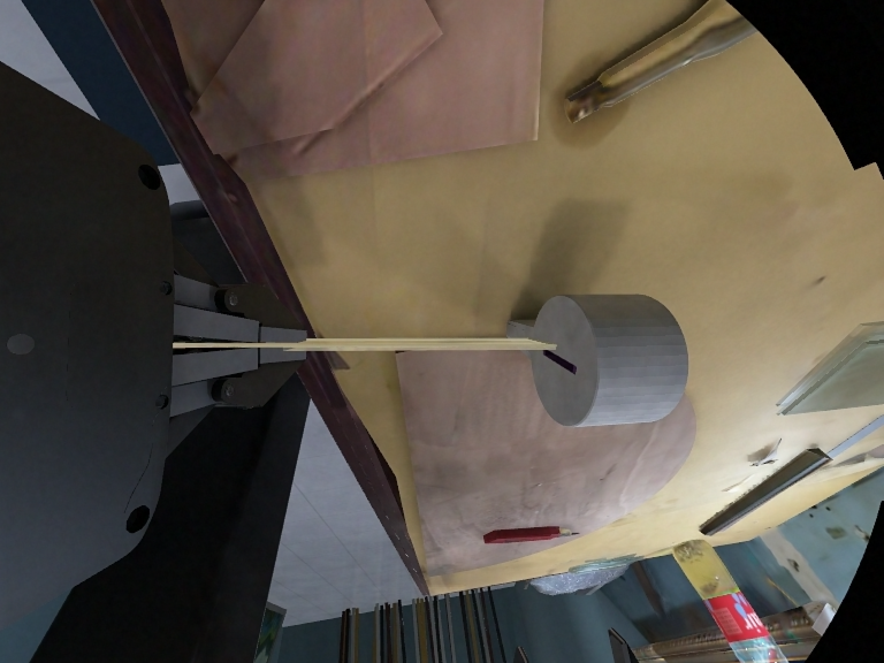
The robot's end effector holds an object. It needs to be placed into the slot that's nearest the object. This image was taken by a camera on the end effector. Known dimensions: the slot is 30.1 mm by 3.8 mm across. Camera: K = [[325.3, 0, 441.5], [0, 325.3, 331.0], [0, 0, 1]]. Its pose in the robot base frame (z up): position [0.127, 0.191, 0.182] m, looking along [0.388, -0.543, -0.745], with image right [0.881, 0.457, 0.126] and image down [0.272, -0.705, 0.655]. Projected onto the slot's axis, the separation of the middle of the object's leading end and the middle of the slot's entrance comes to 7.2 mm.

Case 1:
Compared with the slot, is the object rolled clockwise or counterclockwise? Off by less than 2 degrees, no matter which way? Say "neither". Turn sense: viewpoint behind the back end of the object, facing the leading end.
counterclockwise

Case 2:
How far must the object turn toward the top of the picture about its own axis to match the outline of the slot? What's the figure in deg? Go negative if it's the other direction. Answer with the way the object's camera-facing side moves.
-7

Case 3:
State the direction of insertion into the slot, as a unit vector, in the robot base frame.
[0.92, 0.38, 0.00]

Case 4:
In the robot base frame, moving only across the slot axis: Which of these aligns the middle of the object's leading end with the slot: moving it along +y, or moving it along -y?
-y

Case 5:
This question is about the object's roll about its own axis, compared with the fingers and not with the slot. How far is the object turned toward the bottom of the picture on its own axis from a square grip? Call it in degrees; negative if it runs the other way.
8

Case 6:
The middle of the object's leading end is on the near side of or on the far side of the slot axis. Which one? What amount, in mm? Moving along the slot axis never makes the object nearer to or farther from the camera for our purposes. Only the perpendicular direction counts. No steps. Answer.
0.3 mm to the far side

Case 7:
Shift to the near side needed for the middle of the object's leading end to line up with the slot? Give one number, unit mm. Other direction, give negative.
0.3

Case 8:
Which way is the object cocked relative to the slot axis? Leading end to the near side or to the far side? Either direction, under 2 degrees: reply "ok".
ok
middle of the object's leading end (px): x=543, y=343
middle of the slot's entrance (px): x=557, y=359
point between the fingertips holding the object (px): x=278, y=345
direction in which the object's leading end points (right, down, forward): [0.99, 0.00, 0.17]
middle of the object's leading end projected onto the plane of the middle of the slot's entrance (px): x=556, y=342
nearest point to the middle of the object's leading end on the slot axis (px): x=545, y=360
